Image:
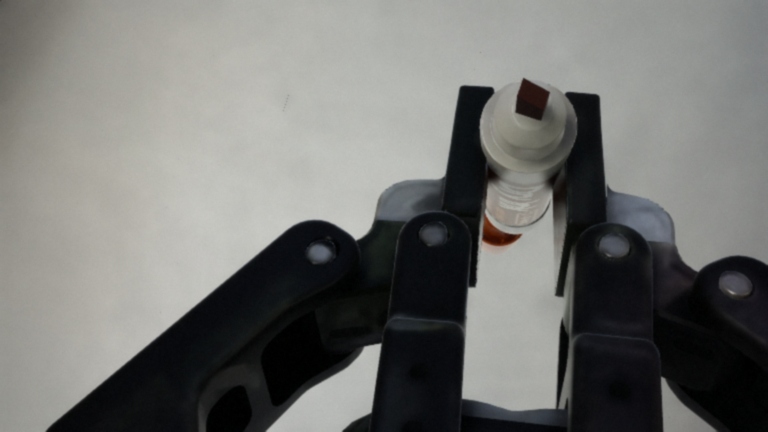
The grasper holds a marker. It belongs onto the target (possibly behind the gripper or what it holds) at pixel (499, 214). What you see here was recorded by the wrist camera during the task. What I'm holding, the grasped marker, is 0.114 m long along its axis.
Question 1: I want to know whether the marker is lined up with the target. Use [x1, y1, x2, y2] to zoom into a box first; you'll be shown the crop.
[450, 130, 580, 260]
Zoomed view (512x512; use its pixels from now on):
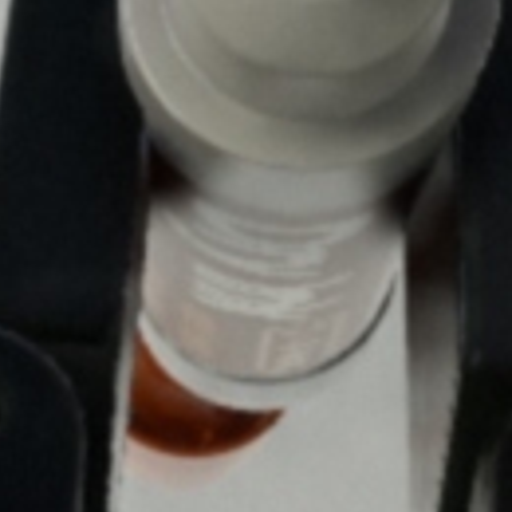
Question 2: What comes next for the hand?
Swing the marker's tail end 2.2° to the right and 5.2° toward the top of the picture, pivoting on its bottom. Shift the marker 3 mm to the left and 2 mm toward the top of the picture. Then slide it straight on.
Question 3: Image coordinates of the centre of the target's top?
(195, 331)
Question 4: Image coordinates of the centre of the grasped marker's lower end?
(257, 287)
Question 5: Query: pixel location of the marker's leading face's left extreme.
(132, 290)
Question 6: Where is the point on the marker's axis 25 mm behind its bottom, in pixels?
(267, 230)
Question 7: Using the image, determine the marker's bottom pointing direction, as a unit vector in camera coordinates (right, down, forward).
[0.13, 0.13, 0.98]
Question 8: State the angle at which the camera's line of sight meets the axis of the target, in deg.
13.2°
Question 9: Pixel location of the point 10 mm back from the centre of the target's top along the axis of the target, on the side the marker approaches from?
(201, 302)
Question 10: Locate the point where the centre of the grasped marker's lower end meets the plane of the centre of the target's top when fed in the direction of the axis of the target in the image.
(239, 358)
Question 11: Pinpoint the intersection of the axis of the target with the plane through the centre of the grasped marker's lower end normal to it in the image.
(209, 258)
